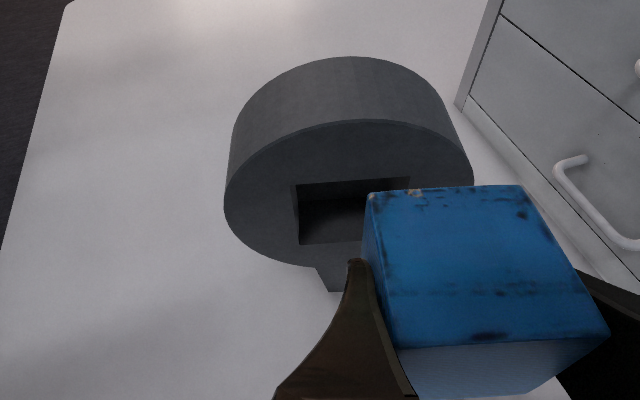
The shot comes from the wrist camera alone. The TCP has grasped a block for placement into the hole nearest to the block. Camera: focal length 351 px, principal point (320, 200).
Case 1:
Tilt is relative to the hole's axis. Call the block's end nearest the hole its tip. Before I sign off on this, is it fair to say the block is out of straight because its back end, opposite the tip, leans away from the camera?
No
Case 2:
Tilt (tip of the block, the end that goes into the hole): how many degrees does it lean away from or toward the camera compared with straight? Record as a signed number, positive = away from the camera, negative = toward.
6.0°
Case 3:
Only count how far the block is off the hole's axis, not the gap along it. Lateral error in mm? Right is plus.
31.2 mm
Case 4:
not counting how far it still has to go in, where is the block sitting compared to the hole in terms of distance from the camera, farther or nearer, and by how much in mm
nearer, 21.2 mm
